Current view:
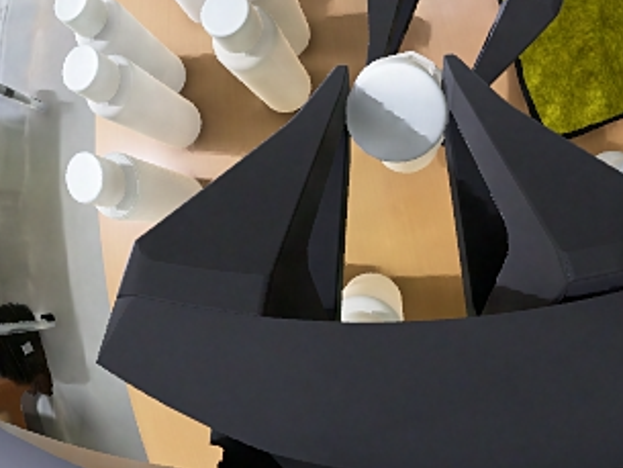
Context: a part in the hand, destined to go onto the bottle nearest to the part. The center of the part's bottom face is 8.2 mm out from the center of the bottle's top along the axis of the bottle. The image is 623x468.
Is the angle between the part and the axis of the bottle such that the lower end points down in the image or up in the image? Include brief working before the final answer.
Lower end at (395, 100)
20 mm back along its center line: (396, 112)
If it were straight, that would be at (394, 80)
The difference has a component of 30.8 px down in the image
At about 3.96 px/mm, that's 30.8 / 3.96 = 7.8 mm
Its rear end leans asin(7.8 / 20) = 23° that way, so its lower end points up in the image
So: up

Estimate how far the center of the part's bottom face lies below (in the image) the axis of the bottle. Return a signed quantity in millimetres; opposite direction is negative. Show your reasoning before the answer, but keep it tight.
Lower end at (395, 100), bottle at (408, 80)
Gap along the axis ≈ 8.2 mm
Pushed straight on, it lands at (395, 106)
Its miss has a component of 25.7 px down in the image
Scale that way ≈ 3.15 px/mm
Offset = 25.7 / 3.15 = 8.2 mm
So: +8.2
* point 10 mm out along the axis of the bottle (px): (409, 71)
